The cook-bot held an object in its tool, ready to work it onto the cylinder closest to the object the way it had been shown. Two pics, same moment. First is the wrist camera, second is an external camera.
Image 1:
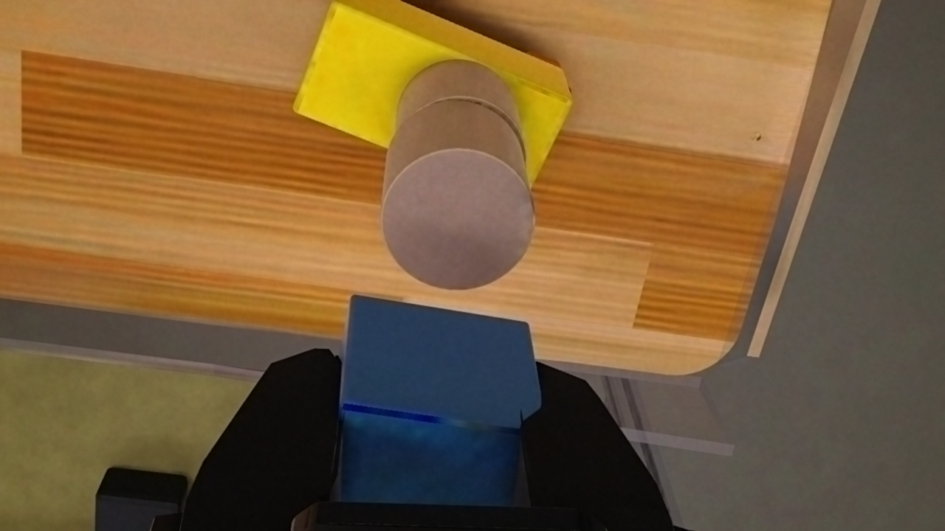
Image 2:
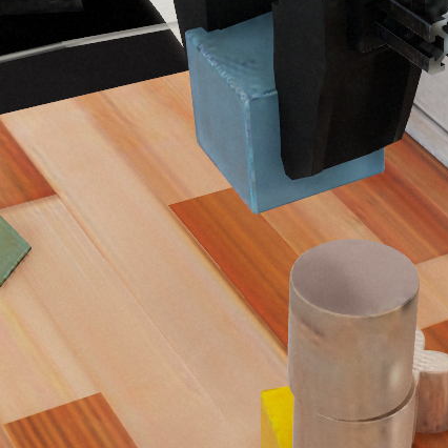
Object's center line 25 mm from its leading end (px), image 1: (423, 483)
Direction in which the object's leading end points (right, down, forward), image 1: [-0.04, -0.51, 0.86]

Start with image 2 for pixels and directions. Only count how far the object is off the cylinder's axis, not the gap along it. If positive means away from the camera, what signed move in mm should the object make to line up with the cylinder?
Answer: +4 mm

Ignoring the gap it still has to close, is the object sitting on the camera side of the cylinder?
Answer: Yes
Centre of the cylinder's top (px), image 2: (355, 275)
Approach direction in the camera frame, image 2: [-0.06, 0.85, 0.53]
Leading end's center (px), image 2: (289, 158)
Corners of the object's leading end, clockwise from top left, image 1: (350, 290), (530, 320), (487, 463), (321, 439)
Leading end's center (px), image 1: (422, 381)
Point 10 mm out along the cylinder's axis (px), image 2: (356, 239)

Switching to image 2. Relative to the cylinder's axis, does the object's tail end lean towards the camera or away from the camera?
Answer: Towards

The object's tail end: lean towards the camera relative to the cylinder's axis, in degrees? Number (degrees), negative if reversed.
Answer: 3.4
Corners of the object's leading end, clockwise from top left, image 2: (195, 143), (322, 104), (385, 173), (252, 217)
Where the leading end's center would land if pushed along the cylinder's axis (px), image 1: (423, 290)
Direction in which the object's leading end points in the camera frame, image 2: [0.00, 0.81, 0.58]
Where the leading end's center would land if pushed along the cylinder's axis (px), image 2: (286, 284)
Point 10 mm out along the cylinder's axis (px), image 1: (459, 244)
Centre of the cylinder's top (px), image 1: (458, 222)

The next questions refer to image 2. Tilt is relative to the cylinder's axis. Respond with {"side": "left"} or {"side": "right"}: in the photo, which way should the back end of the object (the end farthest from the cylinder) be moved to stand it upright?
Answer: {"side": "right"}

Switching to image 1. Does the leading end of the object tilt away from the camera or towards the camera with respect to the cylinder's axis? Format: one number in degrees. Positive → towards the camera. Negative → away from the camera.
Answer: 4.9

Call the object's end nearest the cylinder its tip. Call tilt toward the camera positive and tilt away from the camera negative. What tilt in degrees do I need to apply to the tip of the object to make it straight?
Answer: -4.9°
